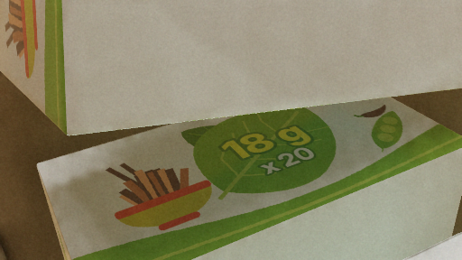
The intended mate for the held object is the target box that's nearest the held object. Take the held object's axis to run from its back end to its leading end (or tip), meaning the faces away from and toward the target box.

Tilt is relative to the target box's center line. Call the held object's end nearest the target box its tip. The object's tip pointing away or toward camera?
toward
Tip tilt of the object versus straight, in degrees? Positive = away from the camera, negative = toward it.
-14°
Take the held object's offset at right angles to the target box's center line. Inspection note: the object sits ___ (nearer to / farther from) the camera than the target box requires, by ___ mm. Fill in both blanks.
Nearer to, 7 mm
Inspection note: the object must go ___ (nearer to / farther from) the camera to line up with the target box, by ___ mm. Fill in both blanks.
Farther from, 7 mm
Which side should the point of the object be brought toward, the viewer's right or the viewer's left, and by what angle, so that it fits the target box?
The viewer's right, 6°
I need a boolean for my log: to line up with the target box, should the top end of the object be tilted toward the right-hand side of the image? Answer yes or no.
no
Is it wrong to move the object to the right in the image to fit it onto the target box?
Yes
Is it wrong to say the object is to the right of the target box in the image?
No
